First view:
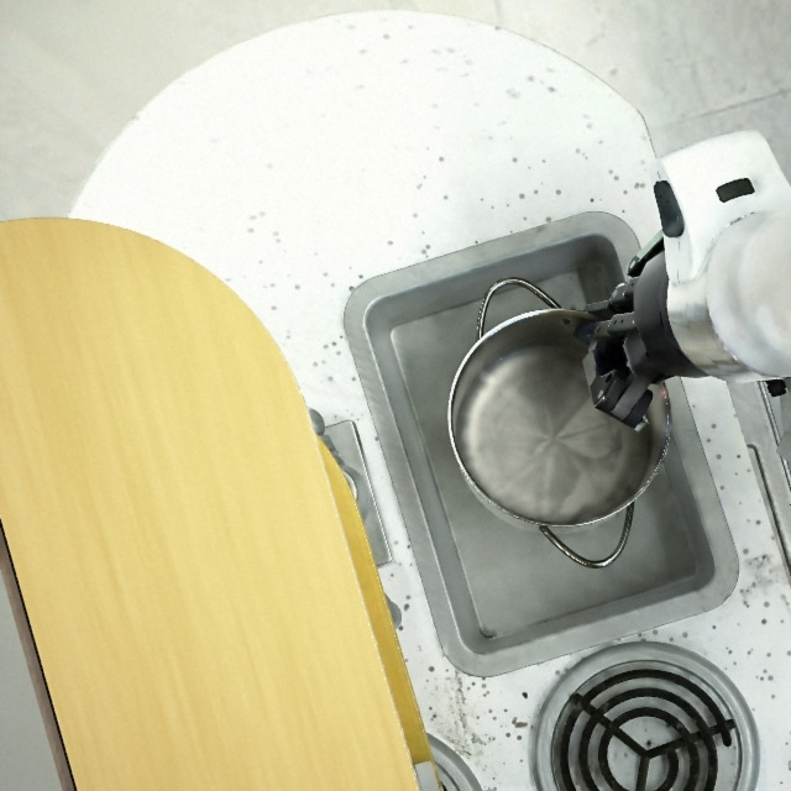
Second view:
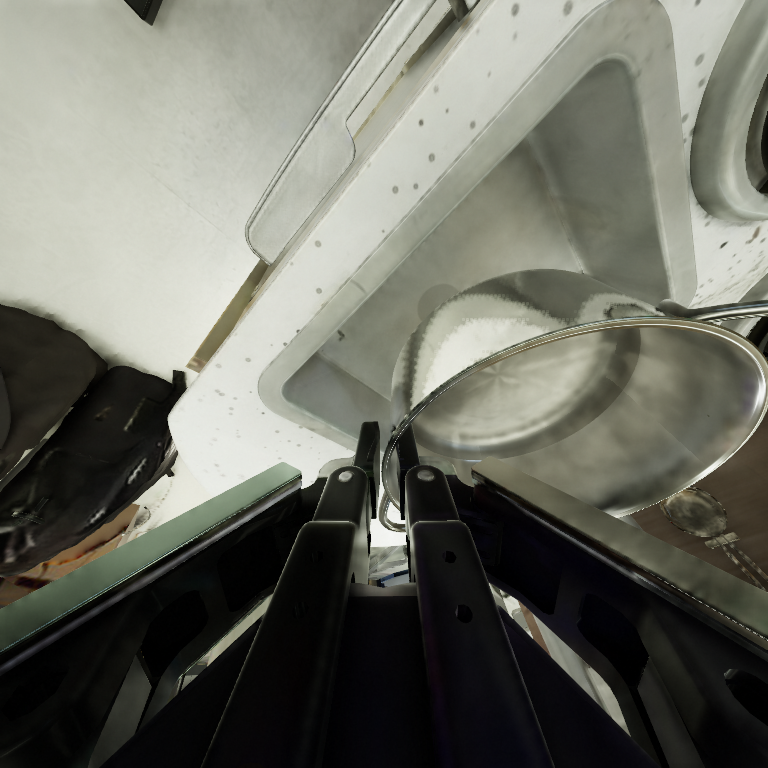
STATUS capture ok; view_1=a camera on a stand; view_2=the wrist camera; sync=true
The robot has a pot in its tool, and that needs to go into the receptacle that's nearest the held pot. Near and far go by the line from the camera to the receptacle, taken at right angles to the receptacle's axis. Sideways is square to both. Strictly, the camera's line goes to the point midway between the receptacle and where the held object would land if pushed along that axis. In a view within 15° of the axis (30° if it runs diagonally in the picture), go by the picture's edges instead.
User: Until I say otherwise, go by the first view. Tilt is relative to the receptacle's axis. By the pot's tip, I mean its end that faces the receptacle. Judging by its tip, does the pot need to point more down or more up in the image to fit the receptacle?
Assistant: up
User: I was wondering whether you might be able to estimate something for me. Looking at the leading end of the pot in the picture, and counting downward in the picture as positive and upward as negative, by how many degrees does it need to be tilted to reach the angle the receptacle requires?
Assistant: -7°
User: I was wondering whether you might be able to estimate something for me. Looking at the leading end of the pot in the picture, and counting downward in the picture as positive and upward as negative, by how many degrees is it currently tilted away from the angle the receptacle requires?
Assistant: +7°
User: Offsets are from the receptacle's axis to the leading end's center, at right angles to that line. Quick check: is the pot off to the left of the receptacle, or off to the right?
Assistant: It's off to the right.
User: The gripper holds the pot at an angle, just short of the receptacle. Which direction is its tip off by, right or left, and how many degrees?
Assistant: Left, 3 degrees
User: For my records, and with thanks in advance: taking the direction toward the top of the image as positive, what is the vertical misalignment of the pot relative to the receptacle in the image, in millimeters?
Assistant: -1.4 mm
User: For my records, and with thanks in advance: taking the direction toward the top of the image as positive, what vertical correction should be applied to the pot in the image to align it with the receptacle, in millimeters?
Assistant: +1.4 mm
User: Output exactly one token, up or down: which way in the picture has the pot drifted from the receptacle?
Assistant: down
